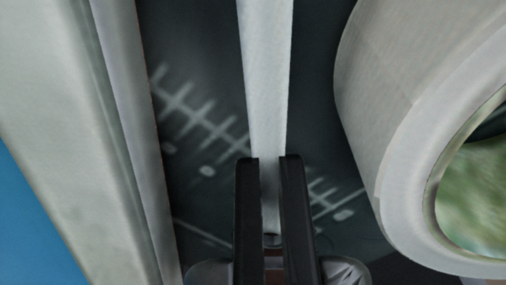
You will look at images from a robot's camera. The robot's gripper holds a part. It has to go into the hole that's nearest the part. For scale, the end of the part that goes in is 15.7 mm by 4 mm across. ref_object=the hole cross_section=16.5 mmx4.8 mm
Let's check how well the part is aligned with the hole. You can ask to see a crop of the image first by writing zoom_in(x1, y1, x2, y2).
zoom_in(180, 135, 330, 285)
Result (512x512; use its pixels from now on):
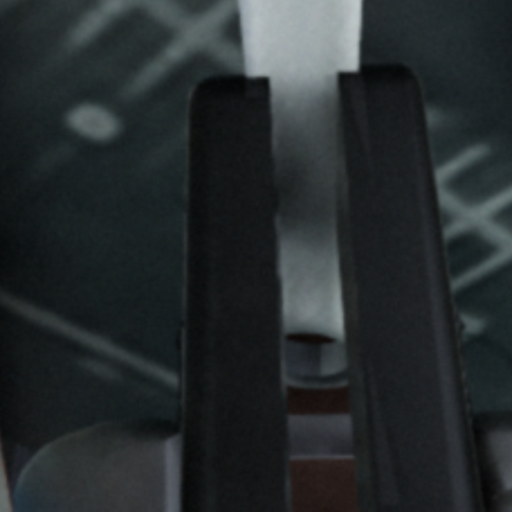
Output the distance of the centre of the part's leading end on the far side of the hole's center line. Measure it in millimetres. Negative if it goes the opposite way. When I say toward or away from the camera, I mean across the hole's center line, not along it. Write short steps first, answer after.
Leading end at [308, 372], hole at [307, 436]
Gap along the axis ≈ 2.4 mm
Pushed straight in, it lands at [308, 383]
Its miss has a component of 53.1 px to the far side
Scale that way ≈ 7.86 px/mm
Offset = 53.1 / 7.86 = 6.8 mm
Final answer: 6.8
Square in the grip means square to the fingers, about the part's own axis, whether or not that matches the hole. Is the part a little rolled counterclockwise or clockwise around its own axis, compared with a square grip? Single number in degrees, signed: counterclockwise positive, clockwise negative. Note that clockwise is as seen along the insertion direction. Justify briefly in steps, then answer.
Across its leading end, its midline runs from [271, 369] to [346, 374]
Square in the fingers, that would run from [271, 373] to [346, 370]
So it's rolled about 6° clockwise
Final answer: -6
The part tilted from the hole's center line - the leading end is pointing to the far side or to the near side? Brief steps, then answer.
If it were straight, the part would be seen about 32° from end-on
It's seen about 26° from end-on
Its rear end leans 32 - 26 = 6° to the near side, so its leading end points to the far side
Final answer: far side
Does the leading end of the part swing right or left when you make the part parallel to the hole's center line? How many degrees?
0°
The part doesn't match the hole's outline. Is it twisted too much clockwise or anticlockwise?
clockwise
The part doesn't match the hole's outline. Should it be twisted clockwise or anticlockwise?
anticlockwise
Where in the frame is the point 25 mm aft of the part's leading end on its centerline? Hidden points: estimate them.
[306, 258]
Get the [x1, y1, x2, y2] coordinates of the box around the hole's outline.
[235, 415, 380, 457]
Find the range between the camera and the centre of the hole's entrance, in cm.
13.0 cm
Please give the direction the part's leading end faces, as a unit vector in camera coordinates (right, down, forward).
[0.05, 0.70, 0.71]
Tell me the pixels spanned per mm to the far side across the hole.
8.2
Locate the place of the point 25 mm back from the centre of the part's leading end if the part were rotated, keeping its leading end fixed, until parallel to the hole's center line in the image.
[308, 238]
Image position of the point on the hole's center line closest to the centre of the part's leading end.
[307, 425]
